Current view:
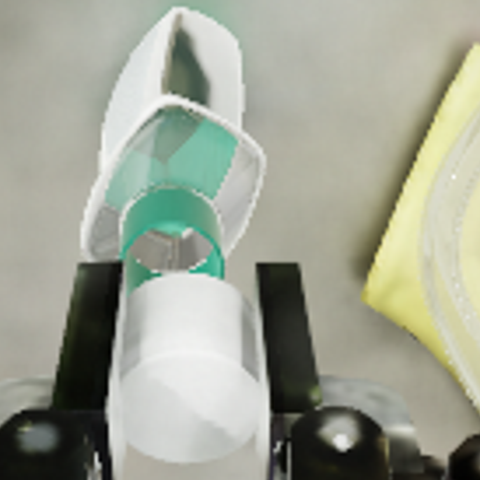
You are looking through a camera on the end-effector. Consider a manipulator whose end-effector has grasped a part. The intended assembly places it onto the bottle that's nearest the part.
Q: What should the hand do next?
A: Swing the part's back end 8 degrees to the near side, pivoting on its leading end. Shift the part 2.2 mm left and 4.8 mm to the far side. Then guide it straight on.
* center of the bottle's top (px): (171, 270)
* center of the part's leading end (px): (185, 330)
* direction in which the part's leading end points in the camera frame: [-0.10, -0.60, 0.79]
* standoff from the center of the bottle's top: 31.1 mm
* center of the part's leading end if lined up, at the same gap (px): (172, 356)
